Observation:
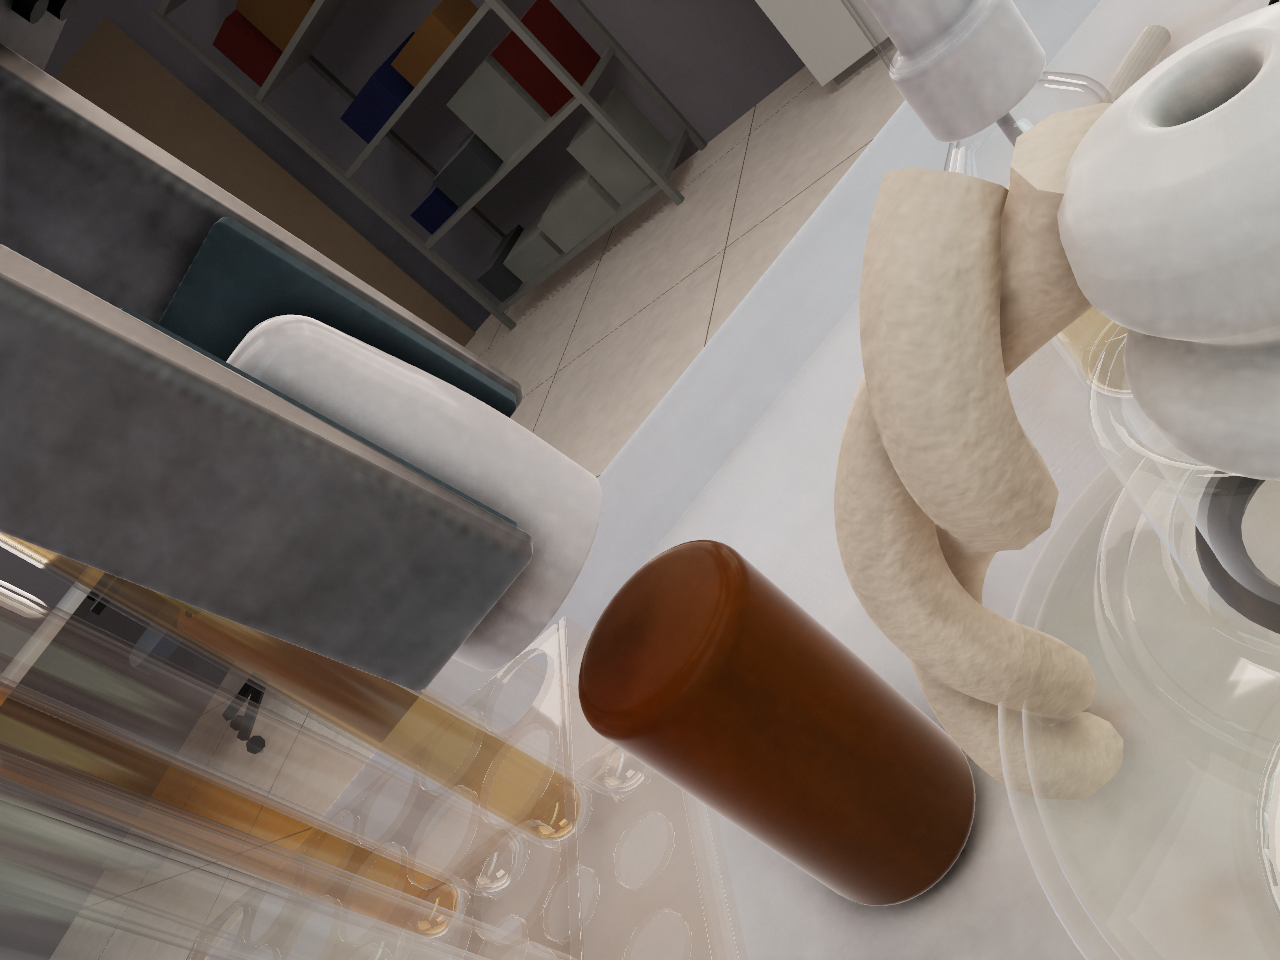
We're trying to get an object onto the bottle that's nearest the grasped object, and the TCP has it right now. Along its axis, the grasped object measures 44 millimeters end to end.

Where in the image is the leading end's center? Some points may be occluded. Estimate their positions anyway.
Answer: (534, 569)
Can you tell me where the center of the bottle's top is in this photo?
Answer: (647, 625)
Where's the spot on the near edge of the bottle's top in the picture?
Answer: (699, 662)
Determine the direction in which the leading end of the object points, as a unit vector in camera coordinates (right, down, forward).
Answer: [0.77, 0.51, 0.38]
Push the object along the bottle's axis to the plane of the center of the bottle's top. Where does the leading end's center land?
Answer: (629, 638)
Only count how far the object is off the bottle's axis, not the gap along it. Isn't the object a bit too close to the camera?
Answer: No
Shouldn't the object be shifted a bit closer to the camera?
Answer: Yes
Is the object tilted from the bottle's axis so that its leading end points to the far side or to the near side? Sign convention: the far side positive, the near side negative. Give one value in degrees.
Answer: -3
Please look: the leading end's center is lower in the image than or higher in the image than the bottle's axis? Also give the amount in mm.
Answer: 3 mm lower
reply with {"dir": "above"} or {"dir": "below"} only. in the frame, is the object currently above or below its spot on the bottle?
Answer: {"dir": "below"}
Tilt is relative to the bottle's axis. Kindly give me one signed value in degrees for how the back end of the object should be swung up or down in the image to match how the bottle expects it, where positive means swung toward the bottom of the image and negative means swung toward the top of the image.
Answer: -5°
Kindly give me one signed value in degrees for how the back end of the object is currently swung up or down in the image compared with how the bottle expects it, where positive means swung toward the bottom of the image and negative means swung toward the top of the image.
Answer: +5°
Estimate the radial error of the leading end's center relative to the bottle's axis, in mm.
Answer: 4
